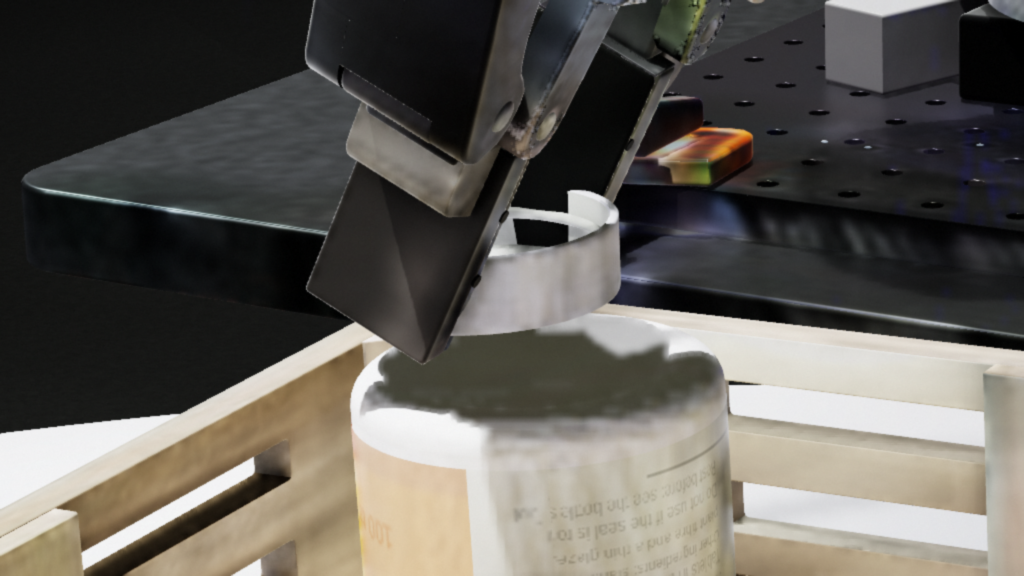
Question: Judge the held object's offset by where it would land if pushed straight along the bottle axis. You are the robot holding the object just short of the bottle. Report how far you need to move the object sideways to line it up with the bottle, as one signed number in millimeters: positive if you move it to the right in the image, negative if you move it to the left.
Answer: +6.5 mm
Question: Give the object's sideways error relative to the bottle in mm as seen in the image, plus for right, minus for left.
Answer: -6.5 mm
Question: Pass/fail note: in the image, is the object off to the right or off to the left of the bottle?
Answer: Off to the left
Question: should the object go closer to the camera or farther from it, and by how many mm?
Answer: closer to the camera, 1.5 mm
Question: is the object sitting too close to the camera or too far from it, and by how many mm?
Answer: too far from the camera, 1.5 mm
